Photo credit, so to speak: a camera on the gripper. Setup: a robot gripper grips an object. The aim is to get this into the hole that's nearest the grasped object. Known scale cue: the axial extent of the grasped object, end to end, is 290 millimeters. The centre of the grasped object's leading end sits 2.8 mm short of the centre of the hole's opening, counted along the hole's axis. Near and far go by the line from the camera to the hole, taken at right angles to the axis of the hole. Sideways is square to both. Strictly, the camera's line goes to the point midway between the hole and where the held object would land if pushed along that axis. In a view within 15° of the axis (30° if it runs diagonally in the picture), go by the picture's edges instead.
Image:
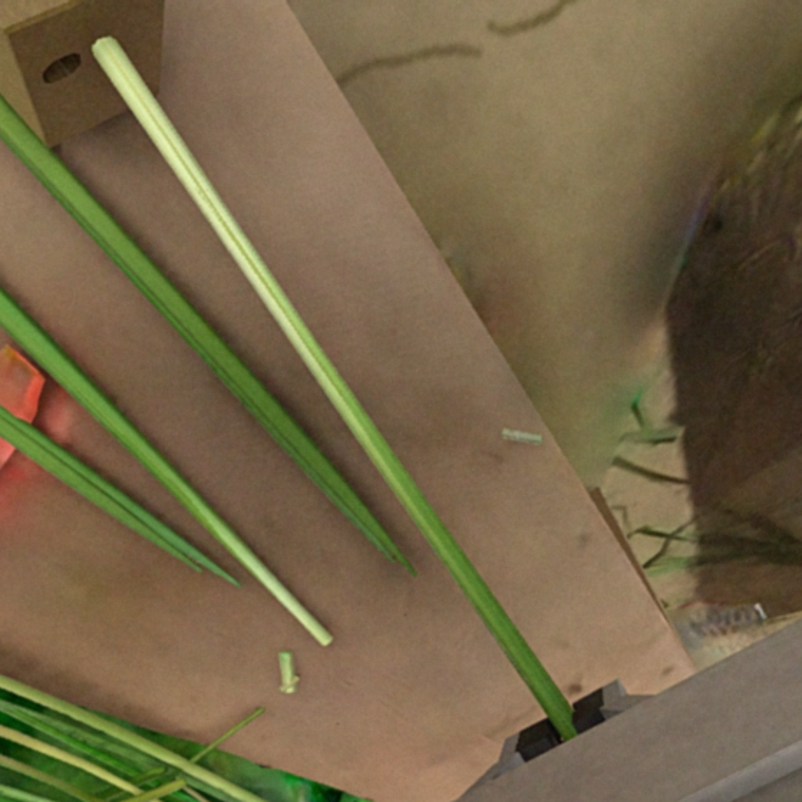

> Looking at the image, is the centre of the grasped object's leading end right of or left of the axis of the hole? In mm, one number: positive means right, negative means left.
+8.5

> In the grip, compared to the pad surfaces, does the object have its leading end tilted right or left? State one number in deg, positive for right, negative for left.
0

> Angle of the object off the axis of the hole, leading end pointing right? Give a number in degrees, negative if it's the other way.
+4

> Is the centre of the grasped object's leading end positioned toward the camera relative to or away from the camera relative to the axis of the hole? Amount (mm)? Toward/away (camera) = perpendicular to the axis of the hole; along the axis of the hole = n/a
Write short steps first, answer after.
Leading end at (100, 41), hole at (62, 68)
Gap along the axis ≈ 2.8 mm
Pushed straight in, it lands at (86, 22)
Its miss has a component of 27.8 px toward the camera
Scale that way ≈ 2.8 px/mm
Offset = 27.8 / 2.8 = 9.9 mm
Final answer: 9.9 mm toward

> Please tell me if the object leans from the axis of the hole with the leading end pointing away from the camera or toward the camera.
Away

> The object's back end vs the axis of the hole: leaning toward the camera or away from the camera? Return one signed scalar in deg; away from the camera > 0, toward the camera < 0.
-13

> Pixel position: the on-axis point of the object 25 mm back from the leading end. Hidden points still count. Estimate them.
(197, 184)

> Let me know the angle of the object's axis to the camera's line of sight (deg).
58

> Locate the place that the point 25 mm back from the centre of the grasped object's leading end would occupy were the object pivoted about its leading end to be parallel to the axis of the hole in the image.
(211, 189)
